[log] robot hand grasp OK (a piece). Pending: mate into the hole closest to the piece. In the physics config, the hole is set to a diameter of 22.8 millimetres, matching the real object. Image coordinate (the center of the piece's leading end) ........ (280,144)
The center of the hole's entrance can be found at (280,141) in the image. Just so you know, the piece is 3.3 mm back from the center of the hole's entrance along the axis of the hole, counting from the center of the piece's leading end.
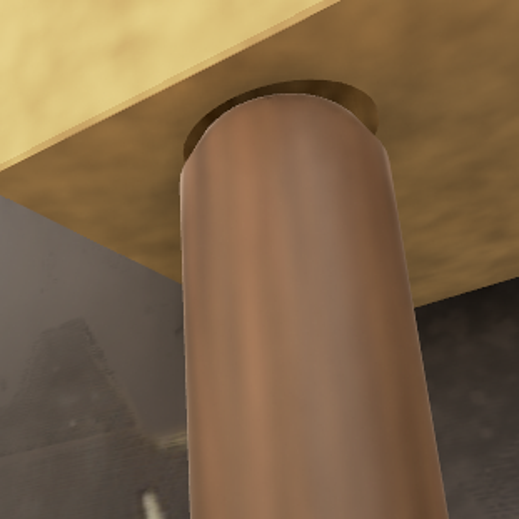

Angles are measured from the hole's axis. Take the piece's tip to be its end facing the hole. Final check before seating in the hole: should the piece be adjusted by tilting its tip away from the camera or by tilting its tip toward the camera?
It should be adjusted by tilting its tip 7° toward the camera.
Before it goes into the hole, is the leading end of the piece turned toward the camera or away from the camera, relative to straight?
away
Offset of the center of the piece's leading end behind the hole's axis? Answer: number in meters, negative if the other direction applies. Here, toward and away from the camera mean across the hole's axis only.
-0.005
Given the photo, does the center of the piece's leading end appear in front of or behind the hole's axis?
In front
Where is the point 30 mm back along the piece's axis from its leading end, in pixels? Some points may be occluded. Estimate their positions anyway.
(304,406)
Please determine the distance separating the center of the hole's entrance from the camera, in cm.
9.3 cm
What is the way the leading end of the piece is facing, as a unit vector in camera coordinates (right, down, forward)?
[-0.02, -0.89, 0.46]
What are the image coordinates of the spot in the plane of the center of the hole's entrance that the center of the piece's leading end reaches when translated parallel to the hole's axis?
(274,118)
